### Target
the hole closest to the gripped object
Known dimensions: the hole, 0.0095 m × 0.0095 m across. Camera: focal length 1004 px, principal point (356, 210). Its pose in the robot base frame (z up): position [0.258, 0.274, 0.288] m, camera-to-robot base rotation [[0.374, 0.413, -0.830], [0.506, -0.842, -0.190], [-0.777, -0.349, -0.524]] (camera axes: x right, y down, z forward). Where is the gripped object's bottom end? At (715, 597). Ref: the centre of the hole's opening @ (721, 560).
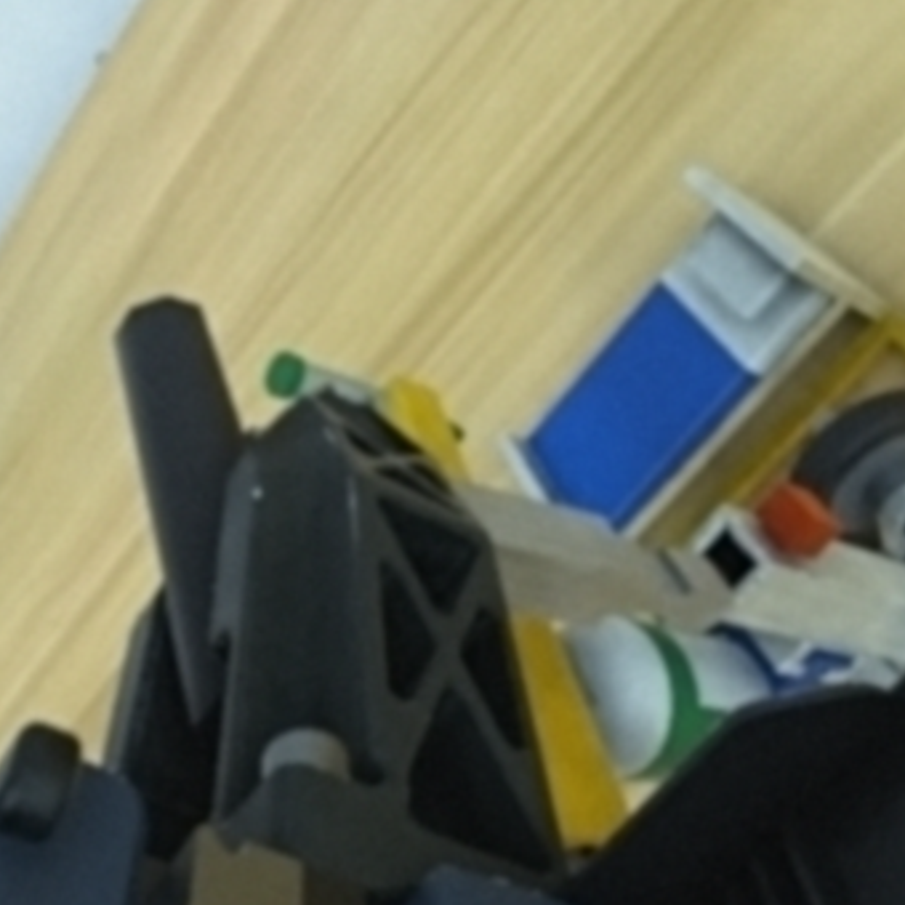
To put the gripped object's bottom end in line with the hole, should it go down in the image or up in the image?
up
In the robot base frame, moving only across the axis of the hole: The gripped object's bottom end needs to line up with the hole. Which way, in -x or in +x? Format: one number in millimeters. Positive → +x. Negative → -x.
-10.7
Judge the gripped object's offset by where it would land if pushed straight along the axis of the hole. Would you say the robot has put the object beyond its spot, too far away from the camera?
No
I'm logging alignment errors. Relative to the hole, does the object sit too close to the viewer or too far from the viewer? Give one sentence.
It sits too close to the viewer.
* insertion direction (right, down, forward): [0.78, 0.35, 0.52]
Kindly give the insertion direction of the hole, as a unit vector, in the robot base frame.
[0.00, 0.00, -1.00]
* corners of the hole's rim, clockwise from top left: (722, 521), (756, 563), (720, 601), (688, 558)
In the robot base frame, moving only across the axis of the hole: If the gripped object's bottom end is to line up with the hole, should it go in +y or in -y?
+y
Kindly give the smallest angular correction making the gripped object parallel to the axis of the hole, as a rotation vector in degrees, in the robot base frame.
[-1, 0, 0]
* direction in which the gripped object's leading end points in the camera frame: [0.78, 0.33, 0.52]
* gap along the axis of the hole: 13.1 mm
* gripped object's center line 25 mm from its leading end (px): (621, 576)
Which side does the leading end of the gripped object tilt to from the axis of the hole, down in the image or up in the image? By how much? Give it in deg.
1° up
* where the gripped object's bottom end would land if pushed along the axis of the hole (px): (758, 607)
